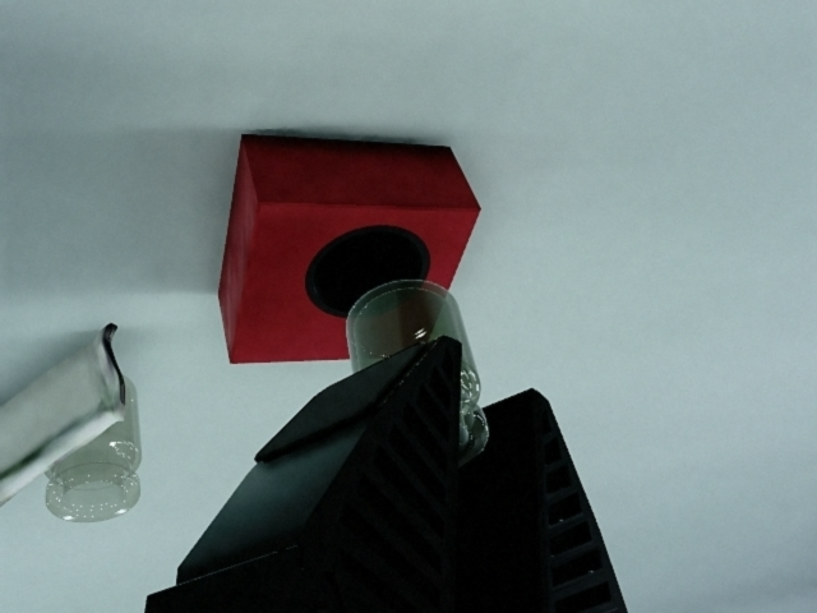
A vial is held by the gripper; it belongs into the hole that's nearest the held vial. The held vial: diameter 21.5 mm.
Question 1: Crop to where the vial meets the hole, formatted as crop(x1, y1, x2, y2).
crop(220, 170, 510, 460)
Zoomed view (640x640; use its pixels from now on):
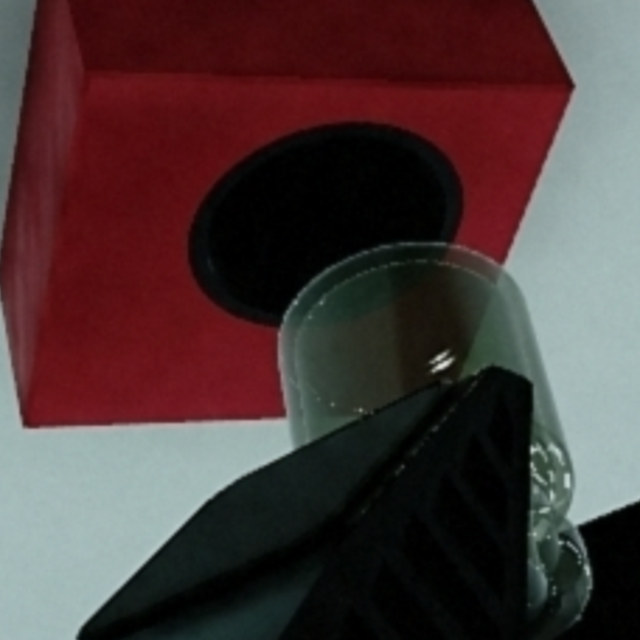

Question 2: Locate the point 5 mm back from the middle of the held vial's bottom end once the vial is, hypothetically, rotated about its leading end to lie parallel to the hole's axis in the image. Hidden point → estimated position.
(418, 374)

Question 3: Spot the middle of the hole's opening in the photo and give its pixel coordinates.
(327, 230)

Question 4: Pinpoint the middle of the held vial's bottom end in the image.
(402, 331)

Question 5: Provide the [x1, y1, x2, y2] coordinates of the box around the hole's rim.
[207, 136, 446, 315]

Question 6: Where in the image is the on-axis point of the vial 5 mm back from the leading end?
(412, 374)

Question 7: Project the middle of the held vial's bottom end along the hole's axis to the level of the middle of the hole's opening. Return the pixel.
(355, 200)

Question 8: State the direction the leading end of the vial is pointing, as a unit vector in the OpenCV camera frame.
[-0.16, -0.70, 0.69]

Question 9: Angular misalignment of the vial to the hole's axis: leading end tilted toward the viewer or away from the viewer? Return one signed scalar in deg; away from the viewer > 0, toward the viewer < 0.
4

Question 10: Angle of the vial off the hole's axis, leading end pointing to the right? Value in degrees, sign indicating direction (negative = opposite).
6

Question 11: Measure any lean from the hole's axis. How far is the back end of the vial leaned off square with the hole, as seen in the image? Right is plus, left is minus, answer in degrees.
-6°

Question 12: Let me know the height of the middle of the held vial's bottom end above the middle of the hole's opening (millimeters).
16 mm

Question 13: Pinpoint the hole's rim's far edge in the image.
(355, 306)

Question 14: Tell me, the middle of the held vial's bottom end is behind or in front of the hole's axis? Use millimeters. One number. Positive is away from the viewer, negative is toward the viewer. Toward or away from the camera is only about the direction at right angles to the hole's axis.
-3

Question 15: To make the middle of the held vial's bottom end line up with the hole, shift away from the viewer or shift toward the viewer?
Away

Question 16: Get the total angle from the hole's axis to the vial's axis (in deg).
7 degrees
